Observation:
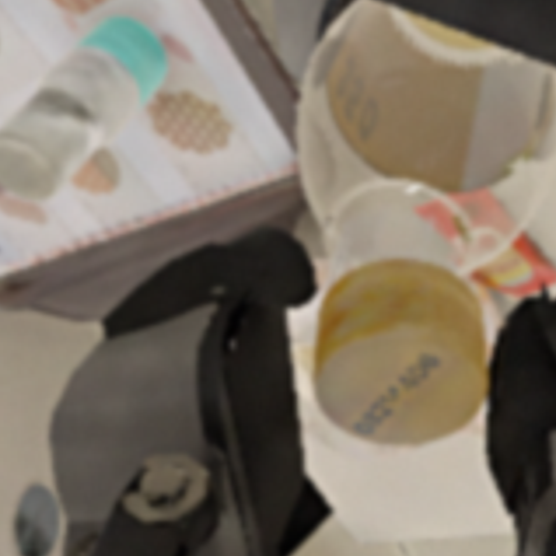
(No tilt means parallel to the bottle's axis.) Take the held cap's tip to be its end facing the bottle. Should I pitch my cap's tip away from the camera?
No.
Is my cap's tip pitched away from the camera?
Yes.
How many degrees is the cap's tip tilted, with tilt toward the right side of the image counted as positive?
-9°
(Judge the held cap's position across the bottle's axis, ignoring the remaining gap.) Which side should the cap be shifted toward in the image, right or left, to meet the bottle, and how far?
Left, 3.6 mm
